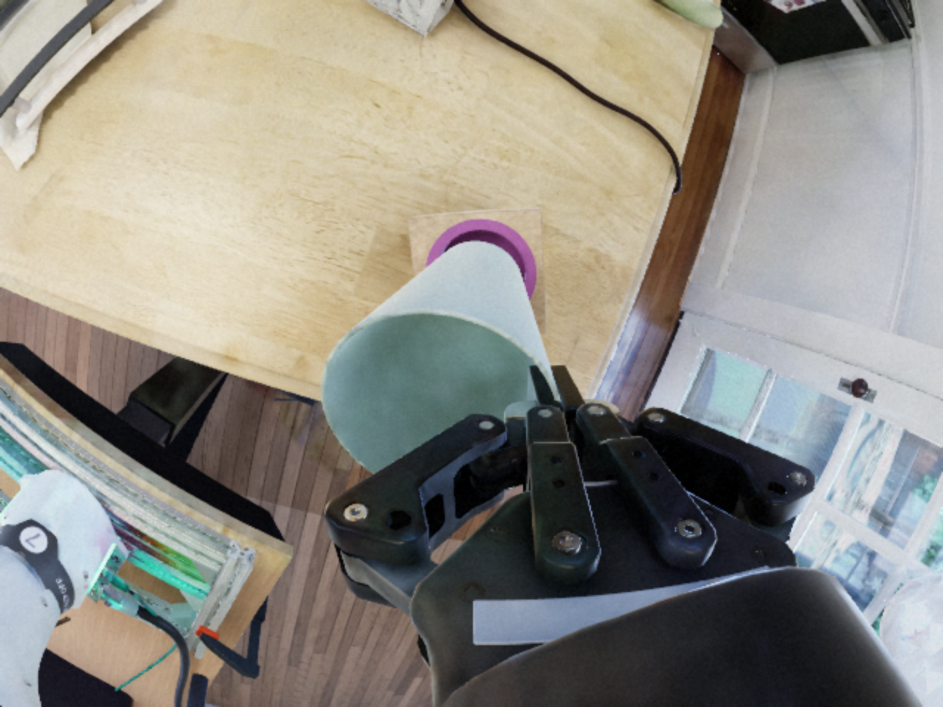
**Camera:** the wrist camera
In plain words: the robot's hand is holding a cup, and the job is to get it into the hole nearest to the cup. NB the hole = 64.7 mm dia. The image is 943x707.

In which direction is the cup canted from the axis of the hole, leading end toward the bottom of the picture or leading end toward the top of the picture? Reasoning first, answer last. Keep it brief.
Leading end at (477, 283)
50 mm back along its center line: (466, 320)
If it were straight, that would be at (467, 305)
The difference has a component of 15.4 px toward the bottom of the picture
At about 1.87 px/mm, that's 15.4 / 1.87 = 8.2 mm
Its tail end leans asin(8.2 / 50) = 9° that way, so its leading end points toward the top of the picture
So: up

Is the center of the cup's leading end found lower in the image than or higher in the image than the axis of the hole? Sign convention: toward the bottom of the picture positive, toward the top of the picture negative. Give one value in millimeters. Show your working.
Leading end at (477, 283), hole at (480, 274)
Gap along the axis ≈ 42.9 mm
Pushed straight in, it lands at (483, 270)
Its miss has a component of 4.4 px toward the top of the picture
Scale that way ≈ 1.36 px/mm
Offset = 4.4 / 1.36 = 3.2 mm
So: -3.2

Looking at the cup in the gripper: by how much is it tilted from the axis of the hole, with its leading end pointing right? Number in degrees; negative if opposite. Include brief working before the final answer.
Leading end at (477, 283)
50 mm back along its center line: (466, 320)
If it were straight, that would be at (467, 305)
The difference has a component of 1.1 px left
At about 1.95 px/mm, that's 1.1 / 1.95 = 0.6 mm
Its tail end leans asin(0.6 / 50) = 1° that way, so its leading end points right
So: +1
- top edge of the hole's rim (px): (480, 229)
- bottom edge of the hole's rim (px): (480, 317)
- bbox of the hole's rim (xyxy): [436, 230, 525, 317]
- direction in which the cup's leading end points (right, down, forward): [0.13, -0.53, 0.84]
